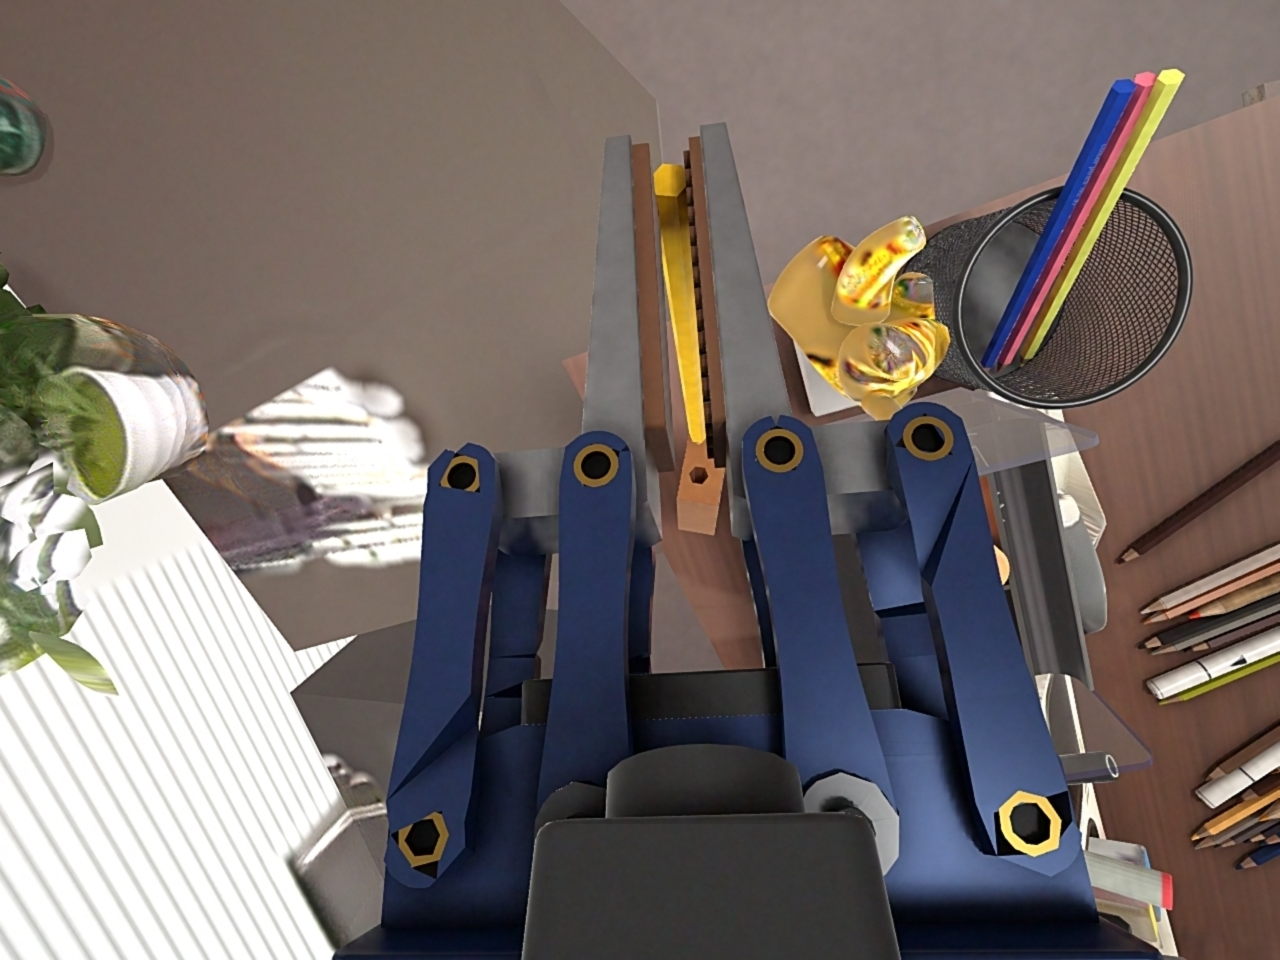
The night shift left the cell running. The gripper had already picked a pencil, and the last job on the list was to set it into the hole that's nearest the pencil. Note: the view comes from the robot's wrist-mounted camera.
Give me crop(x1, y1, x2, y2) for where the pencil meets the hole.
crop(650, 380, 770, 500)
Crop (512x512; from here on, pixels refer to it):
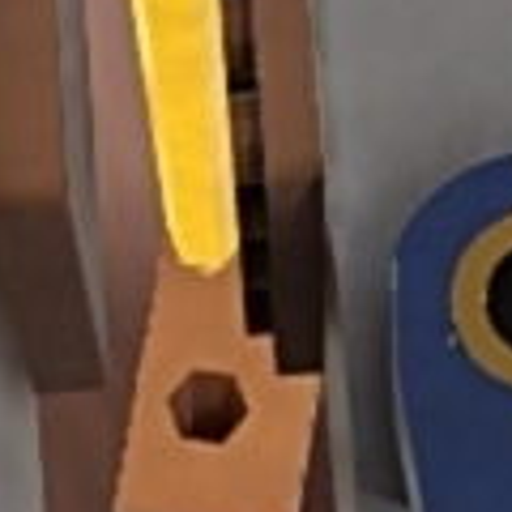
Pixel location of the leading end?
(210, 268)
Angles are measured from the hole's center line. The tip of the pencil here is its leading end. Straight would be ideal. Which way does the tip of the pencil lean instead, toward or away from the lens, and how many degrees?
Away from the lens, 6°
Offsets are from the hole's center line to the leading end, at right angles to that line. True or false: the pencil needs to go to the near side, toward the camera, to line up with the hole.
True
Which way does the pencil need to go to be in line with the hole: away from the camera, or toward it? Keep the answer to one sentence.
It needs to go toward the camera.
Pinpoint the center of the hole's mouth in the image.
(207, 406)
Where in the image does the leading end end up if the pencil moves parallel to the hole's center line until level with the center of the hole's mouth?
(206, 378)
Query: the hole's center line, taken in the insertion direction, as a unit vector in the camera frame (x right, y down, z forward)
[0.07, 0.33, 0.94]
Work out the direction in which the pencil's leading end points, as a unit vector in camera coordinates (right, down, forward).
[0.12, 0.23, 0.97]
